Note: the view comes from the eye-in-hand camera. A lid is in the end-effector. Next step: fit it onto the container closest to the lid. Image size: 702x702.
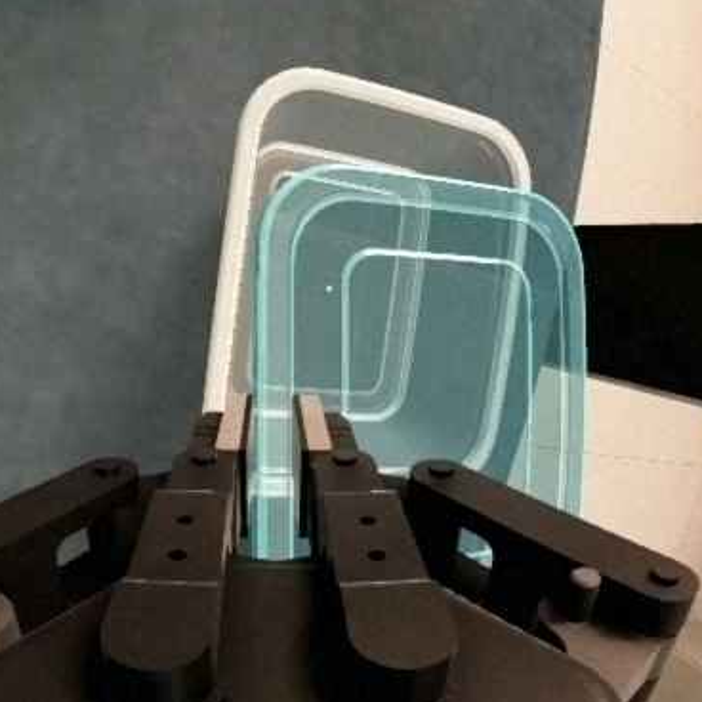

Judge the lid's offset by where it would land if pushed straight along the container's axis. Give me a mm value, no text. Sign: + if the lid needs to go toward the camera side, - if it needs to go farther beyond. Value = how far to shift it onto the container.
15
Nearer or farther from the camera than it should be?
farther
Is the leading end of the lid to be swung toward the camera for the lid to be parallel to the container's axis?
Yes
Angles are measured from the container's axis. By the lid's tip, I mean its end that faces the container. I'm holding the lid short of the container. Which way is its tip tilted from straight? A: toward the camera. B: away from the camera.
B
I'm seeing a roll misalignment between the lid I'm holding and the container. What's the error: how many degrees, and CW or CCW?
4° CCW
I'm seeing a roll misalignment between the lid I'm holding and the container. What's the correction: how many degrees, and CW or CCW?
4° CW
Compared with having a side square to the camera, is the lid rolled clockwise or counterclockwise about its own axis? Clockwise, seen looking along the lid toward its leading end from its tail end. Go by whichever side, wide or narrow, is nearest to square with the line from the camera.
Counterclockwise
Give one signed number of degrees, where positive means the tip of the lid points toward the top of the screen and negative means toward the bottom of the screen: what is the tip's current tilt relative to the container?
-9
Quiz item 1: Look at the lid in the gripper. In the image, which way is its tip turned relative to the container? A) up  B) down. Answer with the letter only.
B
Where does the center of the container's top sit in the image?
[388, 296]
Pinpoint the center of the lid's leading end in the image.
[435, 410]
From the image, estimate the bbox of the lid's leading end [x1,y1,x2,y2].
[253, 162, 564, 653]
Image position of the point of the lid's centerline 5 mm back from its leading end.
[443, 411]
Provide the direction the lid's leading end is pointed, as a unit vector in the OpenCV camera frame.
[-0.30, 0.07, 0.95]
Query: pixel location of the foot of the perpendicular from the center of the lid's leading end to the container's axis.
[427, 302]
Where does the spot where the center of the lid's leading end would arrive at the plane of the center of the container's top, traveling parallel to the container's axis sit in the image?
[397, 393]
